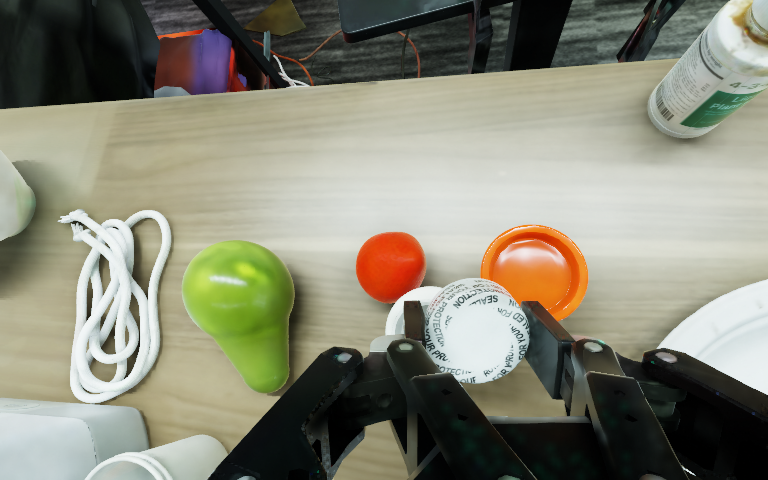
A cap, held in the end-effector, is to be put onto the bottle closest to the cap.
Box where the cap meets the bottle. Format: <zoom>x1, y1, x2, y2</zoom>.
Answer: <zoom>330, 180, 620, 470</zoom>
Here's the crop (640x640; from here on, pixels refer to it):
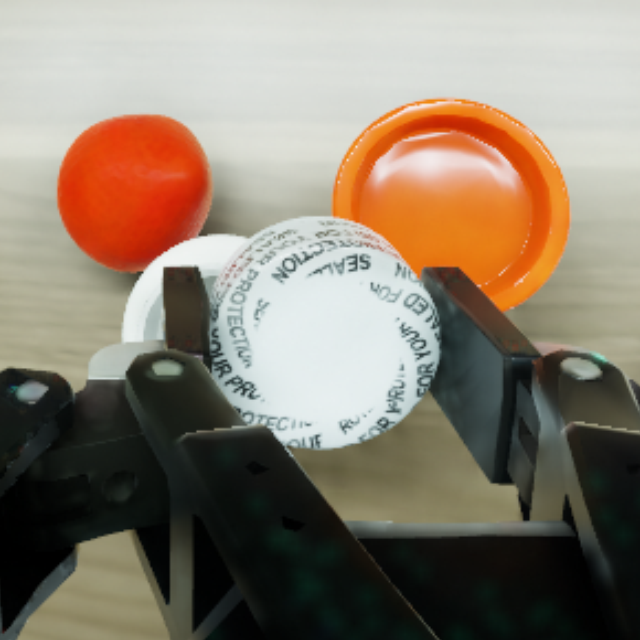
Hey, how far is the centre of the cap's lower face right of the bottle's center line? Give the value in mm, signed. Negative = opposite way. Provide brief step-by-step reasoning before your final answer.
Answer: Leading end at (311, 307), bottle at (212, 341)
Gap along the axis ≈ 8.8 mm
Pushed straight on, it lands at (311, 307)
Its miss has a component of 100.1 px right
Scale that way ≈ 5.02 px/mm
Offset = 100.1 / 5.02 = 19.9 mm
=> 19.9
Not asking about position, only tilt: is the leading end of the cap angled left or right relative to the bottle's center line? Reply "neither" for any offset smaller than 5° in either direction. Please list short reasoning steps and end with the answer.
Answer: Leading end at (311, 307)
10 mm back along its center line: (321, 333)
If it were straight, that would be at (312, 308)
The difference has a component of 8.3 px right
At about 5.72 px/mm, that's 8.3 / 5.72 = 1.5 mm
Its rear end leans asin(1.5 / 10) = 9° that way, so its leading end points left
=> left
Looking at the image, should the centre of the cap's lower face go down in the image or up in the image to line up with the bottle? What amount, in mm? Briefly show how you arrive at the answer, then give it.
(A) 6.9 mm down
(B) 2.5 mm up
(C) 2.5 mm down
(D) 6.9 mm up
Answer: Leading end at (311, 307), bottle at (212, 341)
Gap along the axis ≈ 8.8 mm
Pushed straight on, it lands at (311, 307)
Its miss has a component of 35.3 px up in the image
Scale that way ≈ 5.08 px/mm
Offset = 35.3 / 5.08 = 6.9 mm
=> A
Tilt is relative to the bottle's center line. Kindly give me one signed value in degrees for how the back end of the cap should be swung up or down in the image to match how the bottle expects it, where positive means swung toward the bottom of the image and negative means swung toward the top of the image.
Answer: -26°
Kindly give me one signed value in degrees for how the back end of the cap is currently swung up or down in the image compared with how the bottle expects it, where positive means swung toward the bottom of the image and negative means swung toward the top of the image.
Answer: +26°
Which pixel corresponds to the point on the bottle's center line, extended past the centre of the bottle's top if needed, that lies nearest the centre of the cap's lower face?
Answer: (207, 344)
